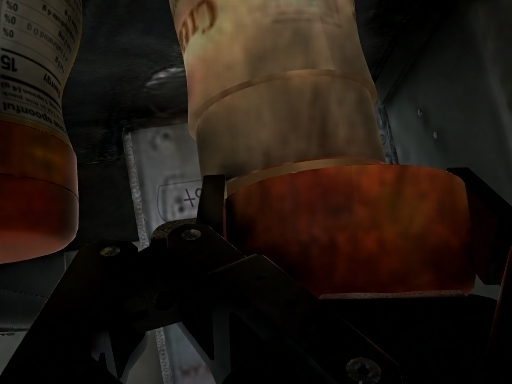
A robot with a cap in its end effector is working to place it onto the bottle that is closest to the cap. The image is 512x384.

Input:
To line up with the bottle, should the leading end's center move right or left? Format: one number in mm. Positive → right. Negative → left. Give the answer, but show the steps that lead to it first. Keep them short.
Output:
Leading end at [339, 201], bottle at [295, 189]
Gap along the axis ≈ 12.4 mm
Pushed straight on, it lands at [331, 165]
Its miss has a component of 40.5 px right
Scale that way ≈ 2.84 px/mm
Offset = 40.5 / 2.84 = 14.3 mm
Final answer: -14.3

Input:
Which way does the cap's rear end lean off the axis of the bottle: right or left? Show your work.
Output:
Leading end at [339, 201]
20 mm back along its center line: [344, 263]
If it were straight, that would be at [351, 262]
The difference has a component of 7.4 px left
At about 3.23 px/mm, that's 7.4 / 3.23 = 2.3 mm
Its rear end leans asin(2.3 / 20) = 7° that way, so its leading end points right
Final answer: left

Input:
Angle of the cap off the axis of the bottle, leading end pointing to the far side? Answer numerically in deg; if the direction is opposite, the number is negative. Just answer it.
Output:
1

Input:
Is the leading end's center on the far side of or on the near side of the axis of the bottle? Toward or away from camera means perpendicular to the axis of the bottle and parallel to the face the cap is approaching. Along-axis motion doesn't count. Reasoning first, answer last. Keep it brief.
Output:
Leading end at [339, 201], bottle at [295, 189]
Gap along the axis ≈ 12.4 mm
Pushed straight on, it lands at [331, 165]
Its miss has a component of 16.9 px to the near side
Scale that way ≈ 0.76 px/mm
Offset = 16.9 / 0.76 = 22.2 mm
Final answer: near side
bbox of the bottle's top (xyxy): [203, 156, 388, 213]
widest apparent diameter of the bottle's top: 187 px
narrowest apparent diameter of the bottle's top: 47 px
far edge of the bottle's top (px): [301, 208]
